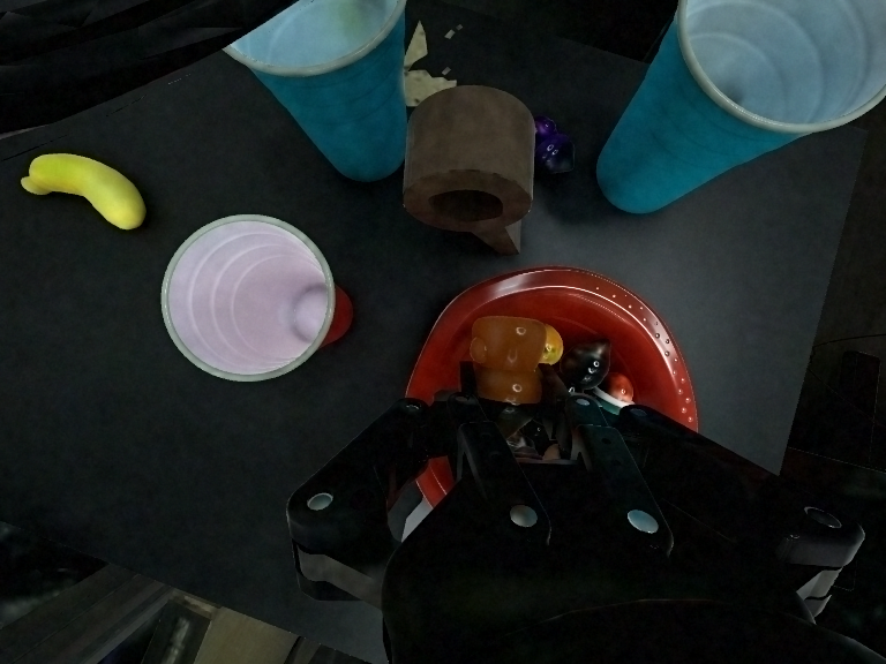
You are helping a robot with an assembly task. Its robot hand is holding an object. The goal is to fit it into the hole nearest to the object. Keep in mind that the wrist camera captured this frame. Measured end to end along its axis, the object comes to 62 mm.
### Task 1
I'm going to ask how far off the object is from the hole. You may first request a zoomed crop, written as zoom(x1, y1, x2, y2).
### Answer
zoom(380, 110, 710, 440)
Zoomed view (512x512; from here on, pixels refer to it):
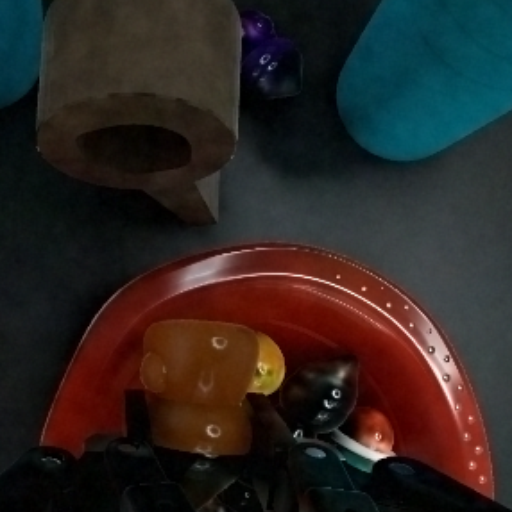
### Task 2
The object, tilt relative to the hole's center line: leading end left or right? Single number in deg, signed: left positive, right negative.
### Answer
-0.5
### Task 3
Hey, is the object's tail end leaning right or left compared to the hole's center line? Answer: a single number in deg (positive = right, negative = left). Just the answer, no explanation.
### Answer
-0.5
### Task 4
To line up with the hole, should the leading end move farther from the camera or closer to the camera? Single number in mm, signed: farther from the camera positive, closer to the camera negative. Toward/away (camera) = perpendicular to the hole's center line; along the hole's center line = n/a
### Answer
1
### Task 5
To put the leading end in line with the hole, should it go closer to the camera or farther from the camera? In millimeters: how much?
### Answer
farther, 1 mm
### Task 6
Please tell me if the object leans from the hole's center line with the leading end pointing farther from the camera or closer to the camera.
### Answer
closer
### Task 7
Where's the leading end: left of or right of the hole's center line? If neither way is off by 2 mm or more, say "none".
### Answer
right
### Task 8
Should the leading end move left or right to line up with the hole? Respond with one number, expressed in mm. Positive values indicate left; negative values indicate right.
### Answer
25
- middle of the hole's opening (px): x=134, y=151
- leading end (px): x=200, y=321
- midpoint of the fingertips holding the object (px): x=189, y=416
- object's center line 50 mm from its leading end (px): x=191, y=475
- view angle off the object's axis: 84.9°
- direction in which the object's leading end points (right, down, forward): [0.06, -1.00, 0.03]
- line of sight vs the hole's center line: 64.3°
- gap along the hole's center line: 58 mm
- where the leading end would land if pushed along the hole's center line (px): x=207, y=150
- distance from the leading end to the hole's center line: 25 mm
